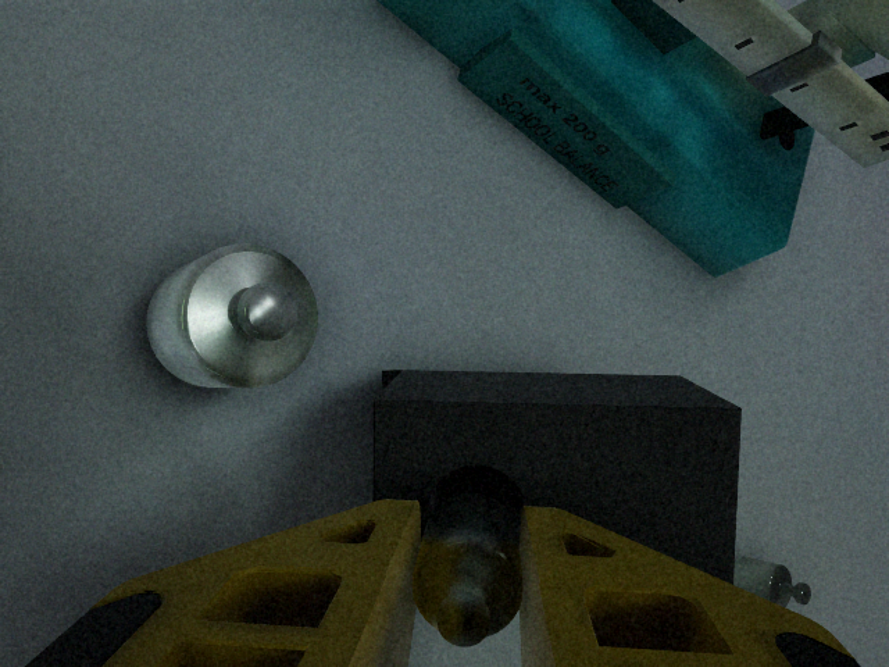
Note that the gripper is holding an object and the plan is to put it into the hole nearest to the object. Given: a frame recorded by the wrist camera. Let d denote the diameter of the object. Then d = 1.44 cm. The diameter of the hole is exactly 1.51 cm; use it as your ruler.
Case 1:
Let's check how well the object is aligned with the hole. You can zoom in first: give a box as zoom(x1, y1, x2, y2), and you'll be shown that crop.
zoom(380, 370, 650, 640)
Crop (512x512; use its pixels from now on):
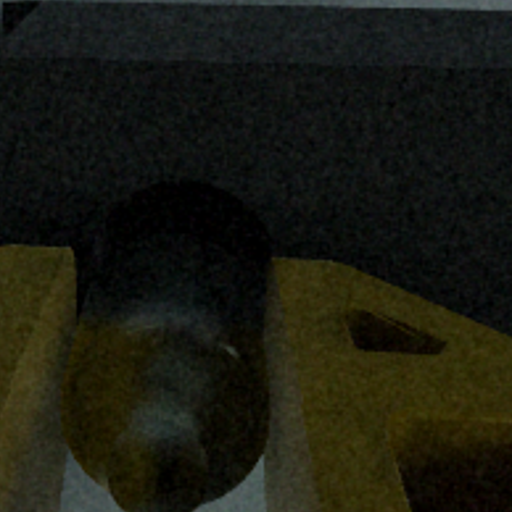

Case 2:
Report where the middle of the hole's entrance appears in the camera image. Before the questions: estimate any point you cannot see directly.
[183, 271]

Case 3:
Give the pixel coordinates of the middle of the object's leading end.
[175, 316]

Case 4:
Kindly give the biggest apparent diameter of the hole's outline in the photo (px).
188 px

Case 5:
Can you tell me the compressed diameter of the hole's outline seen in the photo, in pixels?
180 px

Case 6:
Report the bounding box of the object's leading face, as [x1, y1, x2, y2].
[84, 229, 267, 400]

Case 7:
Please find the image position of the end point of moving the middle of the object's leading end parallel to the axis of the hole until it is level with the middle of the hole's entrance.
[176, 302]

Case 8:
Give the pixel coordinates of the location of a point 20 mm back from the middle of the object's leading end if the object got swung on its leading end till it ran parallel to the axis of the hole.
[164, 434]

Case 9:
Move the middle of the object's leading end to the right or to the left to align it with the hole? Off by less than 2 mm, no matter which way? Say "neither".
neither

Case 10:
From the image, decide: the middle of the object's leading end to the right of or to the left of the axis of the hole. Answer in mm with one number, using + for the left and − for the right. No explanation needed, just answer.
0

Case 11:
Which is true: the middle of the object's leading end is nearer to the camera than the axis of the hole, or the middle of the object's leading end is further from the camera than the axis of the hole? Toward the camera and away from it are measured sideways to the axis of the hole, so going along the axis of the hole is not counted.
Further

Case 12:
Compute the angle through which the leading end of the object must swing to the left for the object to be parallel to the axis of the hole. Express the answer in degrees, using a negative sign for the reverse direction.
+1

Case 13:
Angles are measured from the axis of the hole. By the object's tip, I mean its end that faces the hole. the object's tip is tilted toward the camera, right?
yes

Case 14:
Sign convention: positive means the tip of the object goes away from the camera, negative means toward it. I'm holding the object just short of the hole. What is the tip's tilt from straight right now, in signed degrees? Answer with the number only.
-5
